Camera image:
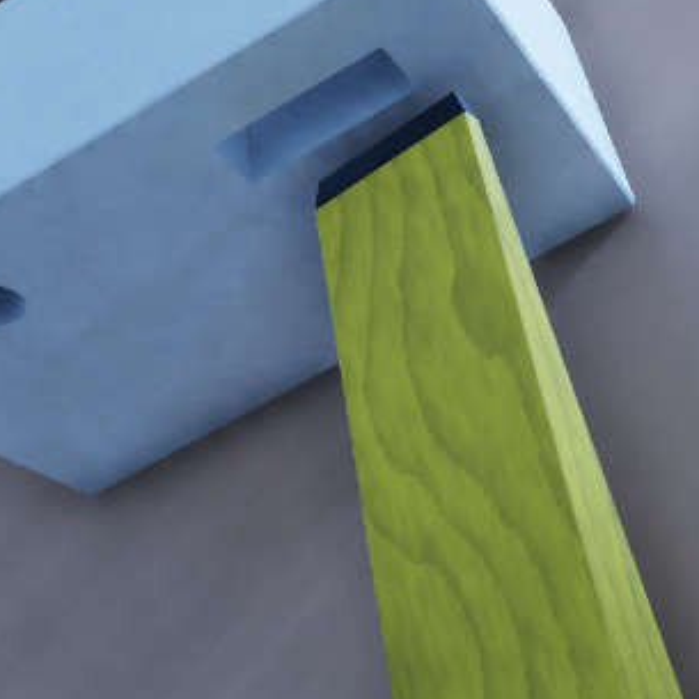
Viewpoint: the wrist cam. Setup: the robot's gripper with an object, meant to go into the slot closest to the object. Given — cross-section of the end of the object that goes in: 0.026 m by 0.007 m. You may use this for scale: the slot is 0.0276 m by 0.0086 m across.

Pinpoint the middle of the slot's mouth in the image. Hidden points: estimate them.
[314, 118]

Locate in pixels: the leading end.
[387, 137]

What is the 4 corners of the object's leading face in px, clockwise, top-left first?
[315, 180], [453, 87], [461, 93], [324, 185]

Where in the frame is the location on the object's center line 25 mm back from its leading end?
[428, 295]

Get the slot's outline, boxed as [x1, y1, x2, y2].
[208, 46, 418, 184]

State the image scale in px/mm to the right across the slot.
7.7

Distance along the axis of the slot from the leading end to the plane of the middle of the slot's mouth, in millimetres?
5 mm

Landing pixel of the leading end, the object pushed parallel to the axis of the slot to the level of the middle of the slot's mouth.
[382, 114]

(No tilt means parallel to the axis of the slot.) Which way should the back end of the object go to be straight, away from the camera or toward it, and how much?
Toward the camera, 11 degrees.

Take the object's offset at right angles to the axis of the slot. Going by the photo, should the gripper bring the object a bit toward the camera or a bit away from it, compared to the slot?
A bit toward the camera, 1 mm.

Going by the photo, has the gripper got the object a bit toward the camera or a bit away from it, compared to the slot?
A bit away from the camera, 1 mm.

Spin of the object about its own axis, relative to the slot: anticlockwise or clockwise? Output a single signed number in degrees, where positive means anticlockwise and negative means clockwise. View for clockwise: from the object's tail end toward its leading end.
8

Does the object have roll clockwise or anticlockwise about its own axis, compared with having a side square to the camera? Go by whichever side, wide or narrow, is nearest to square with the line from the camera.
anticlockwise

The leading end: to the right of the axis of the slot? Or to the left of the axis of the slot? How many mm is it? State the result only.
9 mm right

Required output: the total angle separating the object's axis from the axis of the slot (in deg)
12
